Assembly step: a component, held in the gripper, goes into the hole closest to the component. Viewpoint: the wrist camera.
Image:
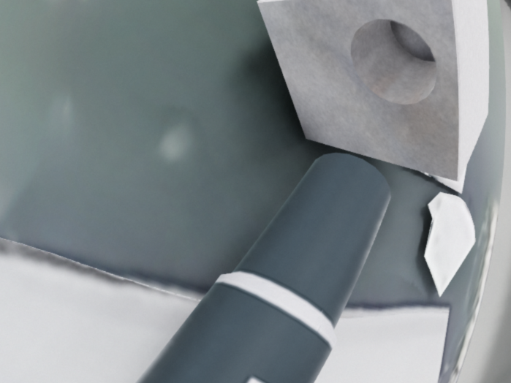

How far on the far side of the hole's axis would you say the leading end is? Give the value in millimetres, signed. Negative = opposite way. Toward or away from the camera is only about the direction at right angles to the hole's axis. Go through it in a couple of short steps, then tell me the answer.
Leading end at (349, 186), hole at (391, 64)
Gap along the axis ≈ 26.5 mm
Pushed straight in, it lands at (400, 119)
Its miss has a component of 37.2 px away from the camera
Scale that way ≈ 2.78 px/mm
Offset = 37.2 / 2.78 = 13.4 mm
Answer: 13.4

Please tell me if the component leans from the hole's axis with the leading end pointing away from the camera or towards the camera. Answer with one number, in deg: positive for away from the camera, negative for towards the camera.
11

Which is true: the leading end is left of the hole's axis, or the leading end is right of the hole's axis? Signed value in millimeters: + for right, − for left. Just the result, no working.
10.8
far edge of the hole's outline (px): (372, 91)
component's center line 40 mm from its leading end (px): (256, 342)
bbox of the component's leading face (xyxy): [310, 152, 390, 215]
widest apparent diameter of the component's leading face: 86 px
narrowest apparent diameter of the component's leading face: 55 px
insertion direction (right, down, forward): [0.63, -0.57, 0.52]
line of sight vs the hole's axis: 40°
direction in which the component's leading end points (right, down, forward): [0.48, -0.54, 0.69]
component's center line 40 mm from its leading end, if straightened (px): (227, 324)
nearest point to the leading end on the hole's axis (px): (332, 128)
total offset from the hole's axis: 17.2 mm
